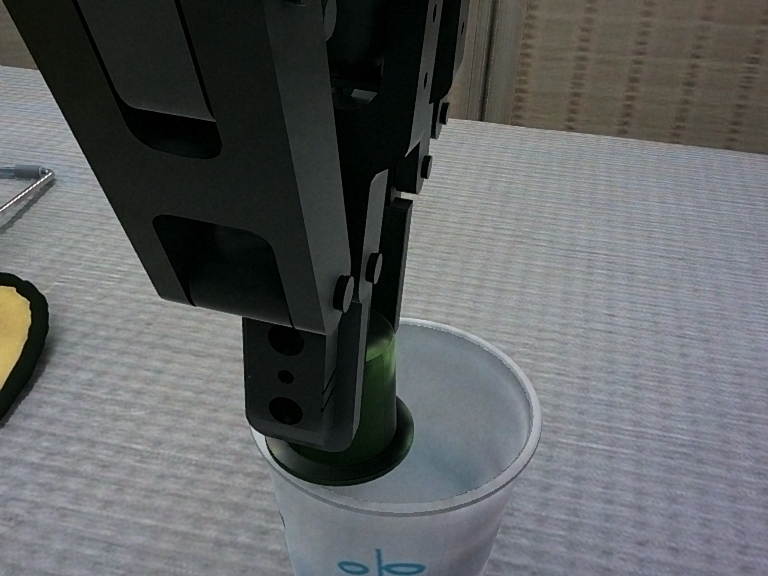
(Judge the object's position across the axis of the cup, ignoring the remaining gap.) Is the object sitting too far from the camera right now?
No

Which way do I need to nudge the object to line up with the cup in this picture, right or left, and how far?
Right, 13.0 mm

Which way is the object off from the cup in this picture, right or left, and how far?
Left, 13.0 mm
